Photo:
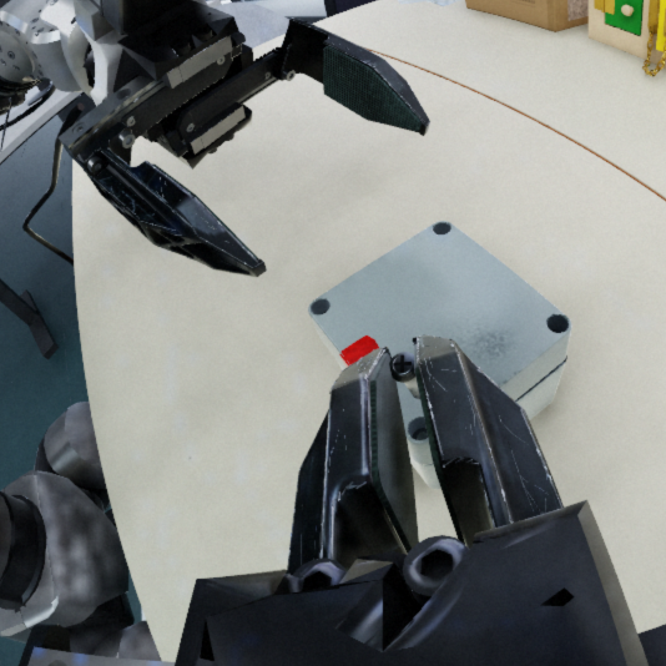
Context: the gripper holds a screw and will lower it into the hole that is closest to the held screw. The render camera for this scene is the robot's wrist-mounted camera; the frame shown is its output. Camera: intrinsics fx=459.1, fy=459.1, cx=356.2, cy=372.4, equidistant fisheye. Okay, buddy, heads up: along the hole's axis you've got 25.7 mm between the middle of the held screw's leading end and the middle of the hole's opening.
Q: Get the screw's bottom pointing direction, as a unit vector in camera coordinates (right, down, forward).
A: [0.30, 0.32, 0.90]
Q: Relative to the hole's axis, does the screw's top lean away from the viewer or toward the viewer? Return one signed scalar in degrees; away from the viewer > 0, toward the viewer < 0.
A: -9.4
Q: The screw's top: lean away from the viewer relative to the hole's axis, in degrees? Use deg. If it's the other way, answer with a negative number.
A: -9.4
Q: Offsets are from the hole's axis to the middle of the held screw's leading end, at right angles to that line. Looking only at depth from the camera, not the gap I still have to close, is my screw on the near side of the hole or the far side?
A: It's on the near side.
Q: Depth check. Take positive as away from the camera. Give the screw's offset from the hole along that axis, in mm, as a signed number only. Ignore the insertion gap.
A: -1.1
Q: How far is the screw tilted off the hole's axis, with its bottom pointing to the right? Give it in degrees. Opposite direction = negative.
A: 5.5
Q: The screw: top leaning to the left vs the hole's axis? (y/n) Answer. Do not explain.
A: yes
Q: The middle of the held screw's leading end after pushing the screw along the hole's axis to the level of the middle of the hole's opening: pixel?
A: (429, 428)
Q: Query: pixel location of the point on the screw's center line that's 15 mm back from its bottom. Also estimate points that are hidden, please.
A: (410, 376)
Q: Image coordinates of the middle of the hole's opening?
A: (420, 428)
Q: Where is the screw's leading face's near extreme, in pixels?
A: (422, 400)
